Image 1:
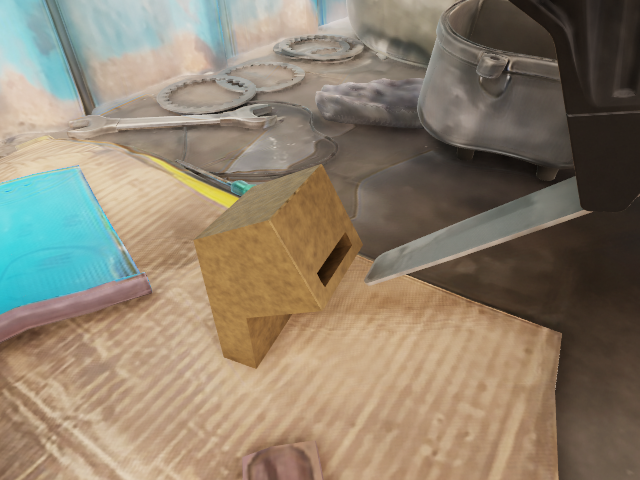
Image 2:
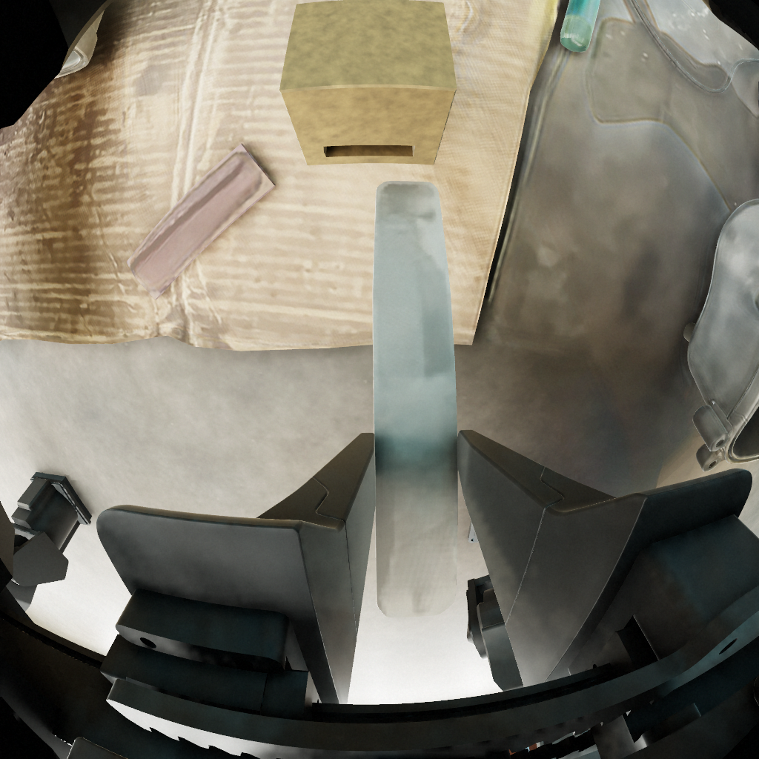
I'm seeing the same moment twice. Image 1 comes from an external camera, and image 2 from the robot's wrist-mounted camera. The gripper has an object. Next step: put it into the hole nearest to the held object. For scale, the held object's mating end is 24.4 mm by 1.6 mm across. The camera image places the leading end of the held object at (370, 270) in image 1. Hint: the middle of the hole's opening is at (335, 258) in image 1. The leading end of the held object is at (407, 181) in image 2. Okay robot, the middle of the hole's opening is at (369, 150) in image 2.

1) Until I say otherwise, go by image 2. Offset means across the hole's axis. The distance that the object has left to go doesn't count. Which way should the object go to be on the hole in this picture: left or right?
left

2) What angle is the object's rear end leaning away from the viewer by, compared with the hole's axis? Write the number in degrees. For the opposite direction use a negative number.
-11

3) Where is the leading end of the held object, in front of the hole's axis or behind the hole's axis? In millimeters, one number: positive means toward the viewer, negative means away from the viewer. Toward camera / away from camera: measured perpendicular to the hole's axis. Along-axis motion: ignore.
-18.3

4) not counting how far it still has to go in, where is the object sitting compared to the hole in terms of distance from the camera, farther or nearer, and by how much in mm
farther, 18.3 mm

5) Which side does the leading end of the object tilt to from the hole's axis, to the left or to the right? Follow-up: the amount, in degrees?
1° left

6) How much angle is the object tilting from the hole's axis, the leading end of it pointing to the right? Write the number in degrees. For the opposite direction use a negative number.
-1

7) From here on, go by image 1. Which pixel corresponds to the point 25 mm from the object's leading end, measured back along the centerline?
(416, 253)

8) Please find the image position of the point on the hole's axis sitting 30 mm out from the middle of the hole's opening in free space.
(400, 246)

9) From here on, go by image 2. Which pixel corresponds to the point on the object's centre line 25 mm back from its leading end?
(410, 237)

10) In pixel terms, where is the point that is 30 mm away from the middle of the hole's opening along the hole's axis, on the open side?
(368, 232)

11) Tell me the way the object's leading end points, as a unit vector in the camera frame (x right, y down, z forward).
[-0.01, -0.99, 0.14]

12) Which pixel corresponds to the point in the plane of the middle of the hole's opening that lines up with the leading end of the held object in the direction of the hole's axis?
(407, 175)

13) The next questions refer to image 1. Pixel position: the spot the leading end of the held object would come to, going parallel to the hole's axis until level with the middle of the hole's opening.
(364, 271)

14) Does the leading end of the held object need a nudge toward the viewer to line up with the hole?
Yes
